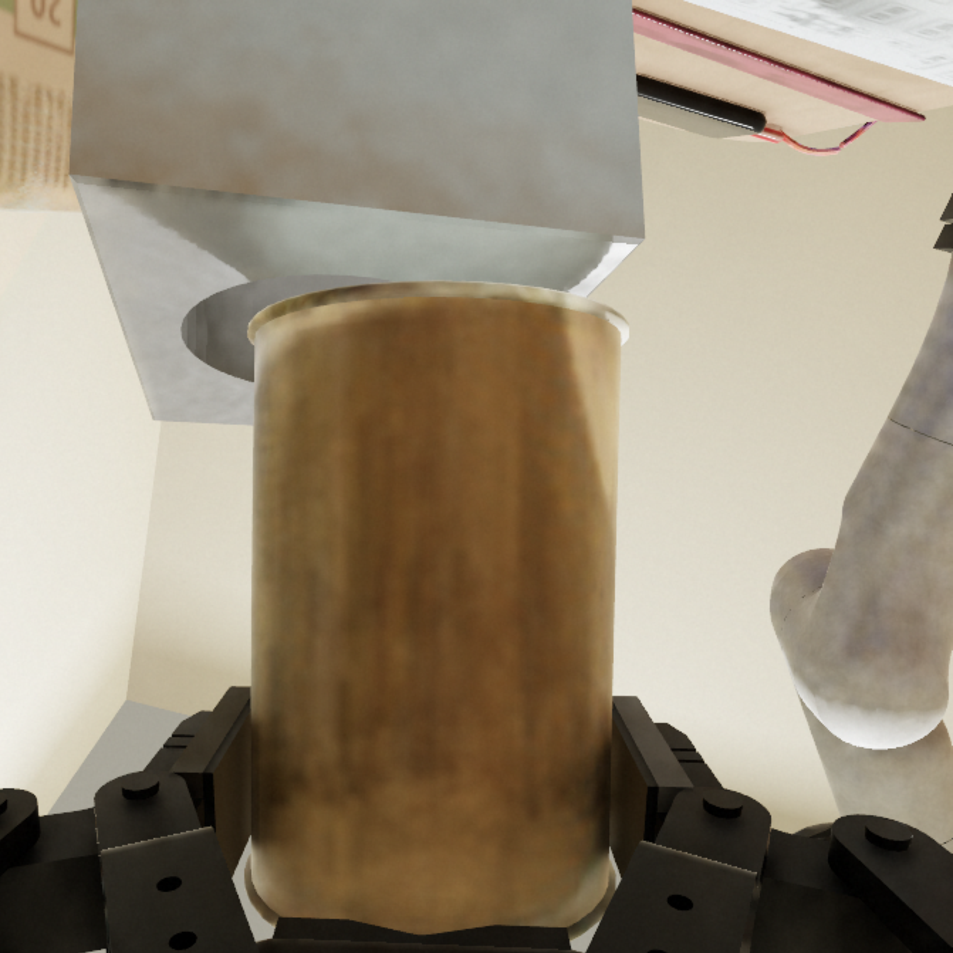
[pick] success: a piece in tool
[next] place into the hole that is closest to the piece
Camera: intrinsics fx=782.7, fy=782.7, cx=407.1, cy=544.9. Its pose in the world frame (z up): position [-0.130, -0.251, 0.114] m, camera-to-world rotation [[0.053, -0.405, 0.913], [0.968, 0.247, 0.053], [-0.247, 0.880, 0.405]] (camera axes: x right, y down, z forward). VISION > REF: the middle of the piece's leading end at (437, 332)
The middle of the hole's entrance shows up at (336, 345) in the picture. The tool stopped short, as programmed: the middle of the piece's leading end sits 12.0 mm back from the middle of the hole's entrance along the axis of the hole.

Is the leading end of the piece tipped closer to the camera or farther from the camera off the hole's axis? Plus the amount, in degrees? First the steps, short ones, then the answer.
If it were straight, the piece would be seen about 67° from end-on
It's seen about 77° from end-on
Its rear end leans 77 - 67 = 10° farther from the camera, so its leading end points closer to the camera
=> Closer, 10°

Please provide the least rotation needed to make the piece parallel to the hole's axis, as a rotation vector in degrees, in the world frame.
[-1, -10, 2]

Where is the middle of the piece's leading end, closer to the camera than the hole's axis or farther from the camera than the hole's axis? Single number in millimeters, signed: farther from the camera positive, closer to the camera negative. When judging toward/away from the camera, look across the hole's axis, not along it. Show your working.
Leading end at (437, 332), hole at (336, 345)
Gap along the axis ≈ 12.0 mm
Pushed straight in, it lands at (435, 269)
Its miss has a component of 74.9 px closer to the camera
Scale that way ≈ 2.14 px/mm
Offset = 74.9 / 2.14 = 35.0 mm
=> -35.0

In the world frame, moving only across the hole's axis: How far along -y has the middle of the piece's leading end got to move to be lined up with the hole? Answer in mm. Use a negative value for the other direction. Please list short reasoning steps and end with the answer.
Move right ≈ -20.0 mm, along [0.09, 0.97, -0.24]
Move farther from the camera ≈ 35.0 mm, along [0.85, 0.06, 0.53]
y: -20.0 × 0.97 + 35.0 × 0.06 = -17.3 mm
=> 17.3

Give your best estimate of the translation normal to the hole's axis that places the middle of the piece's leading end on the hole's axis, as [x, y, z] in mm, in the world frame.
[27.9, -17.4, 23.4]

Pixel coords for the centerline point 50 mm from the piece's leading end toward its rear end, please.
(436, 611)

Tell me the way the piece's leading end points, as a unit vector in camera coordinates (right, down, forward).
[0.00, -1.00, -0.04]
